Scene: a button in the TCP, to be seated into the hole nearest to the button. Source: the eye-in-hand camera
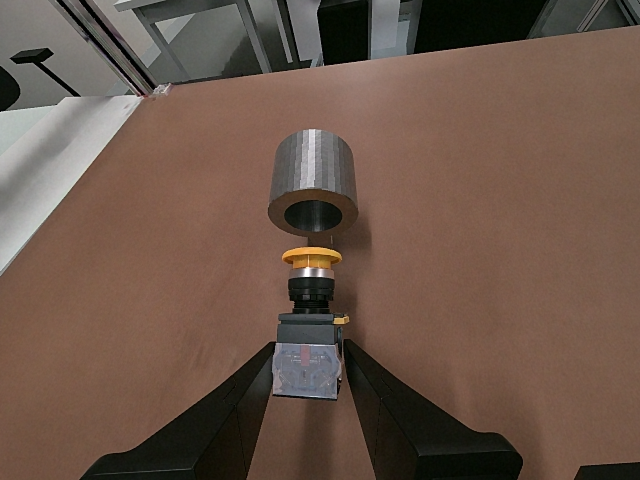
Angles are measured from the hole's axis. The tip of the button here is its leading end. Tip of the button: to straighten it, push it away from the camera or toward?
Away
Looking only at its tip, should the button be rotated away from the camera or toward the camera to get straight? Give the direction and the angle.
Away from the camera, 8°
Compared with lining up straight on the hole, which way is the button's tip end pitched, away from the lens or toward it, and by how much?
Toward the lens, 8°
